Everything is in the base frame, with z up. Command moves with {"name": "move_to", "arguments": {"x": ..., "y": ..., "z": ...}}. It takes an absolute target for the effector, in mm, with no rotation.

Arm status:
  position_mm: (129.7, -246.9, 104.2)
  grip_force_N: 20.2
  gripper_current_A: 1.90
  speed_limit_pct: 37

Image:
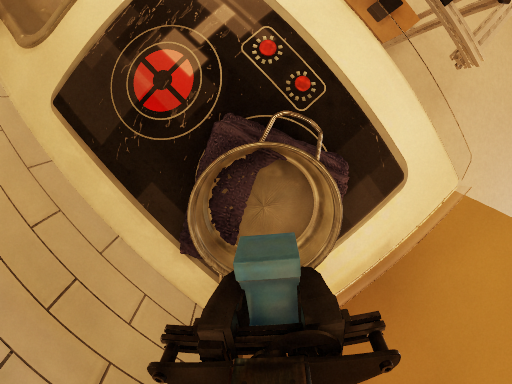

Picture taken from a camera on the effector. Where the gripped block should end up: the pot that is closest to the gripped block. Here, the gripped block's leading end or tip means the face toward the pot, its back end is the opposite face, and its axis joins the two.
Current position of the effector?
(129.7, -246.9, 104.2)
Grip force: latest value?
20.2 N
